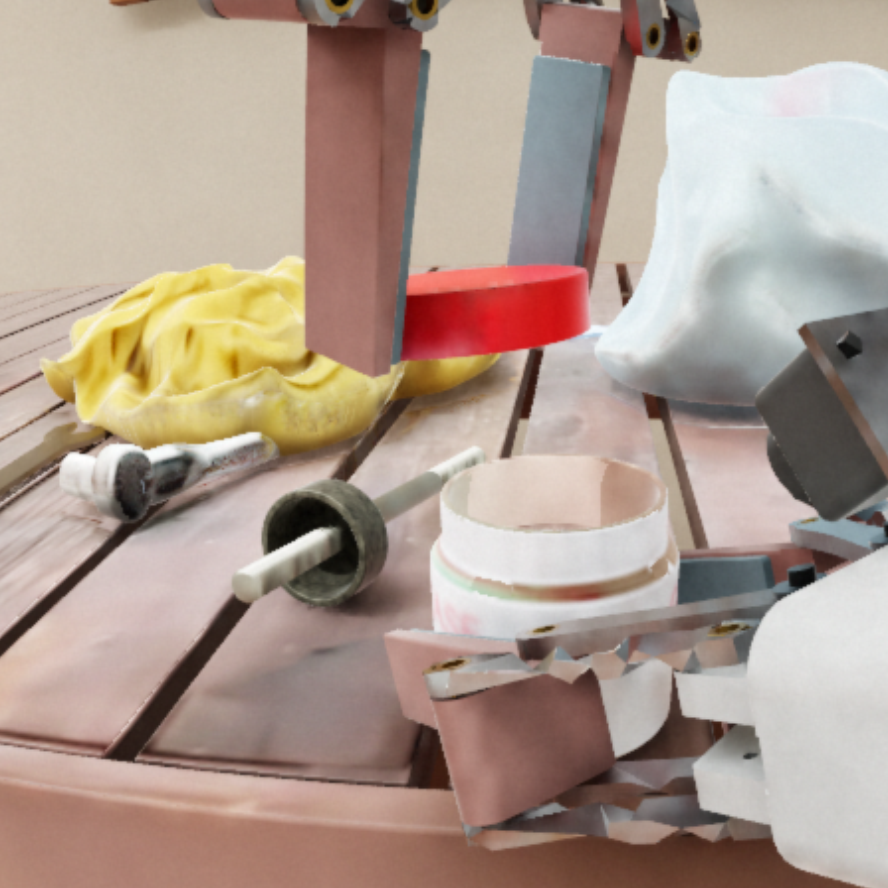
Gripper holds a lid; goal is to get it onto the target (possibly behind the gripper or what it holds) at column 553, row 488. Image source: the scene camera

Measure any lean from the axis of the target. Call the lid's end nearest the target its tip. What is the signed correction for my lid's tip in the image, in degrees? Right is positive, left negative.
-3°
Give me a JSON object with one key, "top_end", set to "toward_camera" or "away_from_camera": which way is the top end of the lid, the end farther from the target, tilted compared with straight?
{"top_end": "away_from_camera"}
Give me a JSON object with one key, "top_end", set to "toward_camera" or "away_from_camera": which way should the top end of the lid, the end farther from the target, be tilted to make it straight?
{"top_end": "toward_camera"}
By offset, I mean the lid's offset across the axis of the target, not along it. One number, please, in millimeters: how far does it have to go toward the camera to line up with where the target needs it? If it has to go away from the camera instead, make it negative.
+3 mm
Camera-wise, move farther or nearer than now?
Nearer
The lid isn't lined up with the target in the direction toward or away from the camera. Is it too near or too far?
Too far
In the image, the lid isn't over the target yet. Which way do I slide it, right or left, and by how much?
Right, 19 mm
